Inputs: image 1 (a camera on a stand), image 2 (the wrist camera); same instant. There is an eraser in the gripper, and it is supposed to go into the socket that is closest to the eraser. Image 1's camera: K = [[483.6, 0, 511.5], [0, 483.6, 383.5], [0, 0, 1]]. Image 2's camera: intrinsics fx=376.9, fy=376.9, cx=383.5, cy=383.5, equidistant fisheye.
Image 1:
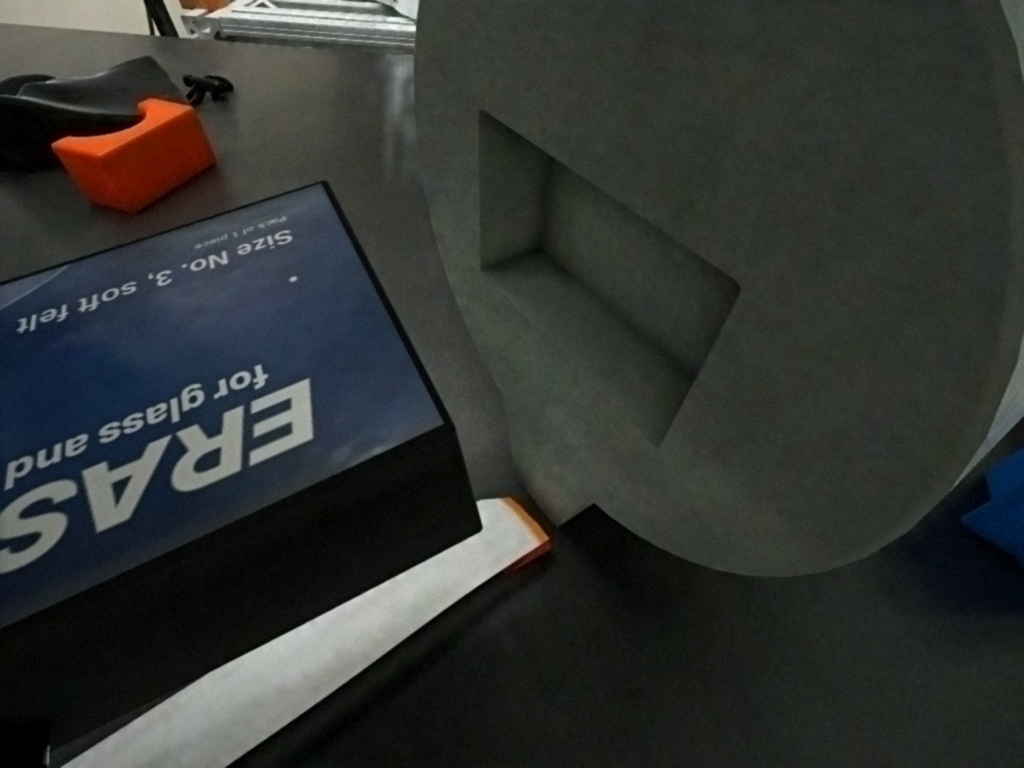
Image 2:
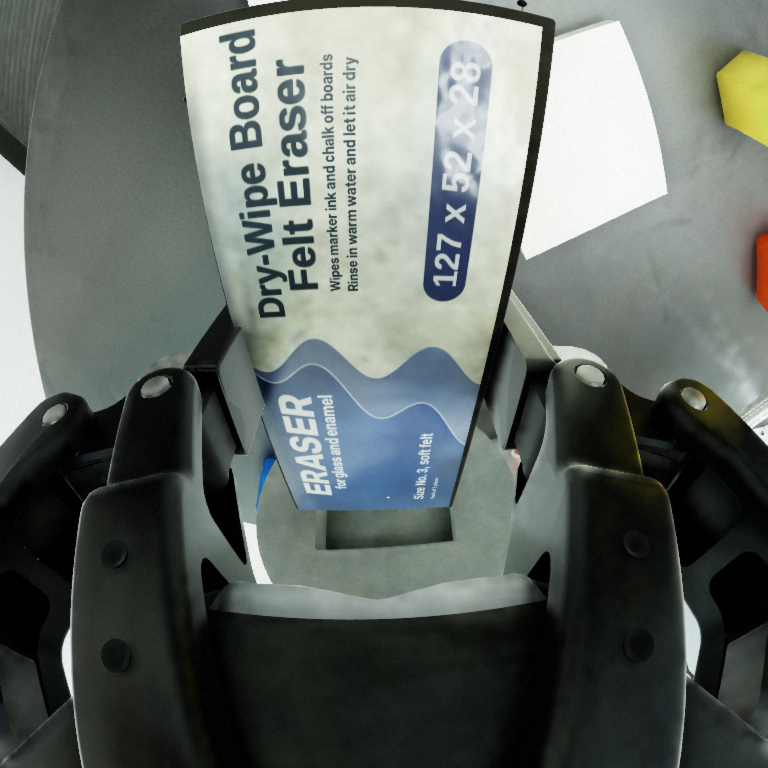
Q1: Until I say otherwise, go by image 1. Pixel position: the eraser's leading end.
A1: (403, 348)
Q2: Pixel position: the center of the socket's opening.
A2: (567, 275)
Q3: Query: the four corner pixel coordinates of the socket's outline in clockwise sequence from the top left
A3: (477, 104), (743, 285), (659, 451), (480, 271)
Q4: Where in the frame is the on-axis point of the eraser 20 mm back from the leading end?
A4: (270, 401)
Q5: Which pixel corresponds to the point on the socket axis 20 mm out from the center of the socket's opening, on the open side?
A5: (467, 317)
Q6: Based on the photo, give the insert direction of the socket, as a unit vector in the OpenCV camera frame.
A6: [0.83, -0.41, 0.38]
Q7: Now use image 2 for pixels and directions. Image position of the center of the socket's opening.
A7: (383, 506)
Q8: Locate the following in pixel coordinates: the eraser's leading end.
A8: (374, 473)
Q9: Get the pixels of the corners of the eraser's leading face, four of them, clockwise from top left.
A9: (304, 439), (443, 437), (454, 508), (296, 510)
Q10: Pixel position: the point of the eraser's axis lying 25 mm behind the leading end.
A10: (373, 429)
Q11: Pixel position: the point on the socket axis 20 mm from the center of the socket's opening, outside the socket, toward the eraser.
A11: (377, 488)
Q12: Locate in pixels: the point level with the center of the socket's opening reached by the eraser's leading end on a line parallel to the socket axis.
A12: (384, 504)
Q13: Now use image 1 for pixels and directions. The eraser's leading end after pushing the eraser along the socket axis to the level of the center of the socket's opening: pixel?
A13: (565, 279)
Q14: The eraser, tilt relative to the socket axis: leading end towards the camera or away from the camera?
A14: towards
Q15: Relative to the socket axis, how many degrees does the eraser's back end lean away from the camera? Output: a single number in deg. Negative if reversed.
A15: +9
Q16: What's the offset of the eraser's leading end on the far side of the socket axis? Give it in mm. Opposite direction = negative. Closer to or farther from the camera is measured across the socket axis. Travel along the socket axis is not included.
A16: +1.0
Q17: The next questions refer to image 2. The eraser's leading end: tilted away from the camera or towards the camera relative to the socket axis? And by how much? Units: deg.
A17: 4° towards
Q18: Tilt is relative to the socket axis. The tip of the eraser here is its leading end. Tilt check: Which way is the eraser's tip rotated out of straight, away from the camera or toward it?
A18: The tip is rotated 4° toward the camera.
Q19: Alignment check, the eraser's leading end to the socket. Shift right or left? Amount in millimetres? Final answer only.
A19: 0.6 mm left
